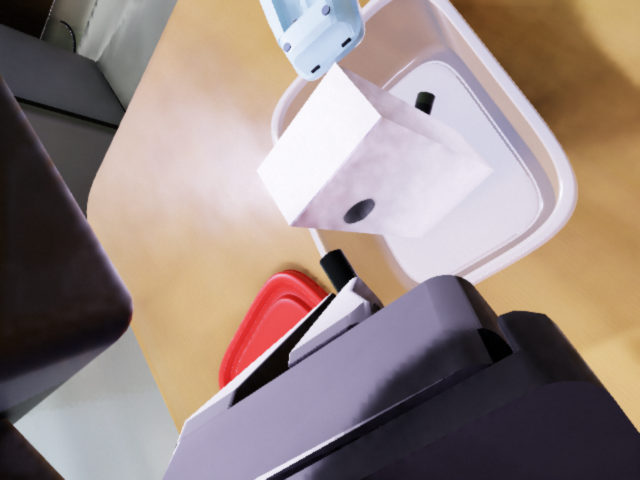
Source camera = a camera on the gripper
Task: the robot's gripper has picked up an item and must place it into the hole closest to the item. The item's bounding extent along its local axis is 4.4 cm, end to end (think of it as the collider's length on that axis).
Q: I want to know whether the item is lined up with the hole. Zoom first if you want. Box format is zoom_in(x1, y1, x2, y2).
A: zoom_in(210, 120, 400, 310)
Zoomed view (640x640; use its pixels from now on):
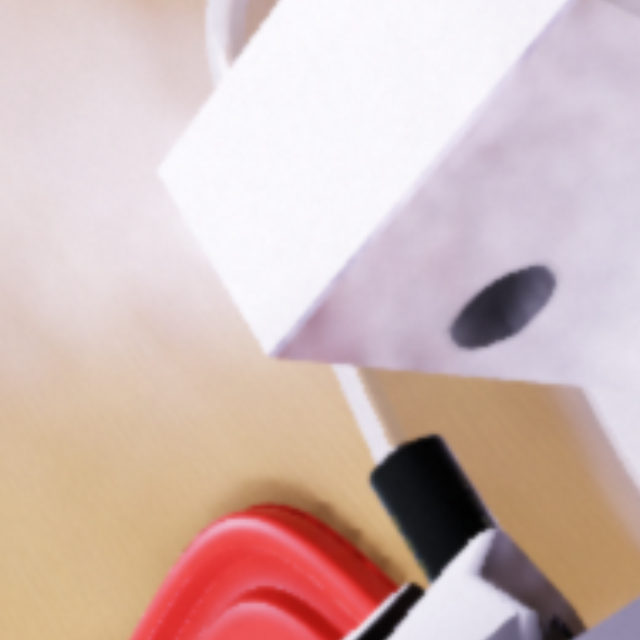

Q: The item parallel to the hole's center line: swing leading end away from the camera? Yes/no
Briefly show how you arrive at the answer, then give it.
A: If it were straight, the item would be seen about 66° from end-on
It's seen about 73° from end-on
Its back end leans 73 - 66 = 7° away from the camera, so its leading end points toward the camera
So: yes

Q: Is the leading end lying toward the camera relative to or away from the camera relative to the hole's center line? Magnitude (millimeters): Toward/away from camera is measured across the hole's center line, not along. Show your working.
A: Leading end at [398, 448], hole at [503, 309]
Gap along the axis ≈ 11.3 mm
Pushed straight in, it lands at [353, 376]
Its miss has a component of 27.5 px toward the camera
Scale that way ≈ 3.73 px/mm
Offset = 27.5 / 3.73 = 7.4 mm
So: toward, 7.4 mm

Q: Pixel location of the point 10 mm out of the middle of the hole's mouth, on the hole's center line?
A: [545, 369]

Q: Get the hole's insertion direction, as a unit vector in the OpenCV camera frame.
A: [-0.48, -0.76, 0.45]
